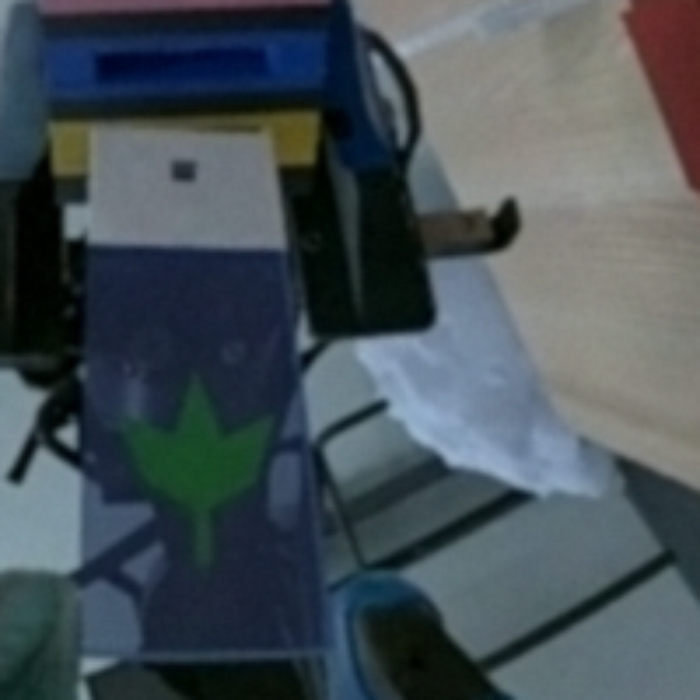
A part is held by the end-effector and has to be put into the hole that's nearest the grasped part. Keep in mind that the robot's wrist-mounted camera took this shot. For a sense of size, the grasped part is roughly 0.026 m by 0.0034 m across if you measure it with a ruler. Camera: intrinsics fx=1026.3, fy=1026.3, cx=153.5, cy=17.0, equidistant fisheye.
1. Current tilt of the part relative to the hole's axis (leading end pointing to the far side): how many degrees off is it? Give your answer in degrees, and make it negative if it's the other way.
-5.1

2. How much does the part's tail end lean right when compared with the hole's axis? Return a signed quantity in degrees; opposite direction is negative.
-2.3

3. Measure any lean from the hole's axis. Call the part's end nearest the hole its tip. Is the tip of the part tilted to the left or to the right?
The tip is tilted to the right.

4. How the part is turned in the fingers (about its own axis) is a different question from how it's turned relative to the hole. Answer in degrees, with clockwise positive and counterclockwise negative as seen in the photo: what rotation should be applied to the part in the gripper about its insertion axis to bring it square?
-6.2°

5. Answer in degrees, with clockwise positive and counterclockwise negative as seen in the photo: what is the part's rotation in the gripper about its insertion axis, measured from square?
+6.2°

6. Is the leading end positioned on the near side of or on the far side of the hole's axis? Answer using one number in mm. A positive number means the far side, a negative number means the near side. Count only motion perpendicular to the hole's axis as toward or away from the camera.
3

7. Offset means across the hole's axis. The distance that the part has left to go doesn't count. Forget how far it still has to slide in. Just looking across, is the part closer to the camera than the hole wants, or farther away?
farther away

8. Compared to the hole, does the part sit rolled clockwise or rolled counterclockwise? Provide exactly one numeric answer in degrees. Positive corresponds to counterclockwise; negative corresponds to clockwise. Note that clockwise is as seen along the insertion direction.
-4.4
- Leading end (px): (181, 137)
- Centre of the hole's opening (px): (187, 64)
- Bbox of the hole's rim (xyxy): [99, 48, 274, 80]
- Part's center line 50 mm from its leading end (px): (196, 442)
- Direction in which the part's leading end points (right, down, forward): [-0.02, -0.61, 0.79]
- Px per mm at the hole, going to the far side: 5.3
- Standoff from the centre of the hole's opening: 15 mm
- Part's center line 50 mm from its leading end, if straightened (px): (212, 419)
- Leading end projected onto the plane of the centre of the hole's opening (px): (175, 79)
